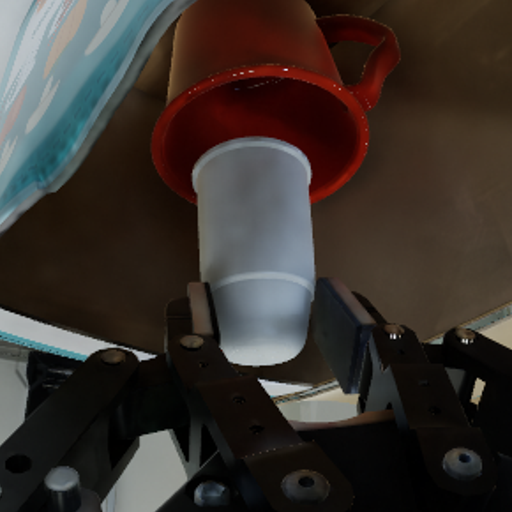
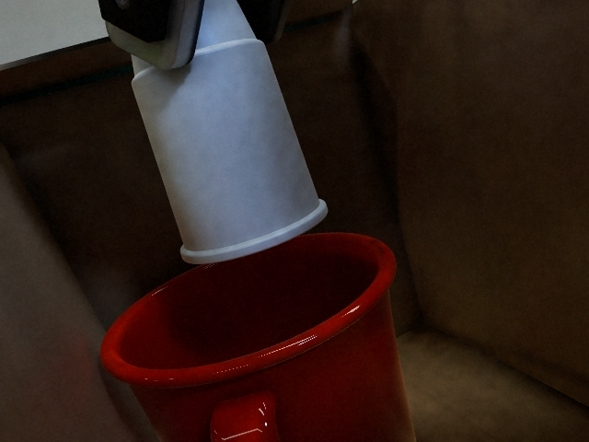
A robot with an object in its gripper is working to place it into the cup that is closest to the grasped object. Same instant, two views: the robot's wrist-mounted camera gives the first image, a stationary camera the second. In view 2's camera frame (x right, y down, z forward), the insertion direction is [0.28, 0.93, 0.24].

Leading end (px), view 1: [251, 173]
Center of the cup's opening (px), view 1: [261, 154]
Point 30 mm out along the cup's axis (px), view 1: [267, 215]
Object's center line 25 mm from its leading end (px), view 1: [255, 229]
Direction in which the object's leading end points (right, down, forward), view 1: [0.07, -0.82, 0.58]
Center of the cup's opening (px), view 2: [247, 287]
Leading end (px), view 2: [256, 235]
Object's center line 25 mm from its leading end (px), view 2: [230, 156]
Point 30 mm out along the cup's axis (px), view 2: [216, 195]
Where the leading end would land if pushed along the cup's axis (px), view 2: [270, 278]
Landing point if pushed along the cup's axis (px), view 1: [249, 145]

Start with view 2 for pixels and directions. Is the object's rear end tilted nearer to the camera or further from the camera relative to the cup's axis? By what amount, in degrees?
1.2° further

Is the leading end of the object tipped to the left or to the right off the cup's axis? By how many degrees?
0.7° right
